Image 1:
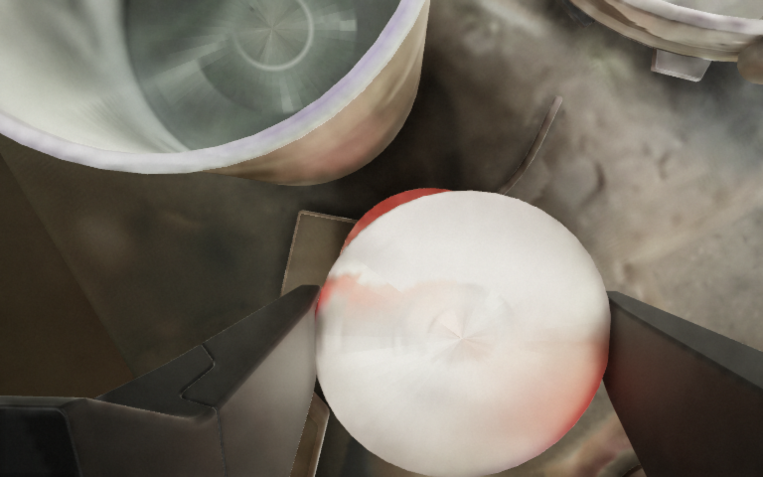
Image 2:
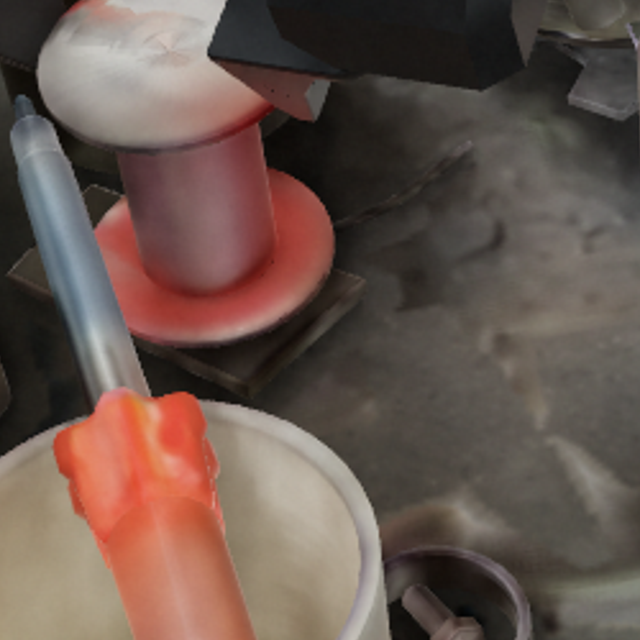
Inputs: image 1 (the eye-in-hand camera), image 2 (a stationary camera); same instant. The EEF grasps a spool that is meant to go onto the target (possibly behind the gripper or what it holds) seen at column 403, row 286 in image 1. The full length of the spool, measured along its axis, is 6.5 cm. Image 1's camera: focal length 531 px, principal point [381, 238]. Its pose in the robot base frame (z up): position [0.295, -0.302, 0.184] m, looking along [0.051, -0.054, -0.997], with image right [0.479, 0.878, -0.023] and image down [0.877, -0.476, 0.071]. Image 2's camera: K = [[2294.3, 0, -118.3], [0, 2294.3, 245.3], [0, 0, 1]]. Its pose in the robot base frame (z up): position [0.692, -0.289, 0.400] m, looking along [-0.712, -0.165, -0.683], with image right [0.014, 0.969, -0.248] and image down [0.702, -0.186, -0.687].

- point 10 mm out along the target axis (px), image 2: [172, 248]
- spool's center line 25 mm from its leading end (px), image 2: [193, 182]
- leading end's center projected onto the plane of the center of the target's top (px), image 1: [426, 275]
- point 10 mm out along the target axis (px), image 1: [404, 291]
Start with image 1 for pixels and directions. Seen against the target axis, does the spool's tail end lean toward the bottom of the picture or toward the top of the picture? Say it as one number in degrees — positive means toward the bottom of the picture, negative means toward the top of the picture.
2
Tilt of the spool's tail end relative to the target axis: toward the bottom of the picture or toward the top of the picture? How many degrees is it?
2° down
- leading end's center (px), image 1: [427, 277]
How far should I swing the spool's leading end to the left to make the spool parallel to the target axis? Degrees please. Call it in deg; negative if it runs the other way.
-1
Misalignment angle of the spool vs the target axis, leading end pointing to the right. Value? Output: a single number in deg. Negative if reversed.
-1
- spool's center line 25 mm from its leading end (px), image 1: [435, 294]
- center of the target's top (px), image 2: [179, 277]
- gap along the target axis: 5 mm
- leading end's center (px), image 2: [209, 256]
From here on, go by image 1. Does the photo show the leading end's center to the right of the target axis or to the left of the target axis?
right
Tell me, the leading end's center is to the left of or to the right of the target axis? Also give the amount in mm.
7 mm right
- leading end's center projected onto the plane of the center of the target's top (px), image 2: [213, 272]
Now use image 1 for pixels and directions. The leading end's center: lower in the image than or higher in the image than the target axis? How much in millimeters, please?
3 mm higher
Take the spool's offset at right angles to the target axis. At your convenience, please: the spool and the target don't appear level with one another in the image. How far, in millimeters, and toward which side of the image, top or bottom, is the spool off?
Toward the top, 3 mm
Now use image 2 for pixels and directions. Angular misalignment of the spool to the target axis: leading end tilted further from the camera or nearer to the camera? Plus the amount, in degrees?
2° further
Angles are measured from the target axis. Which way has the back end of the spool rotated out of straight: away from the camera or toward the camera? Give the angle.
Toward the camera, 2°
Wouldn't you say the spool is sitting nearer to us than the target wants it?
Yes
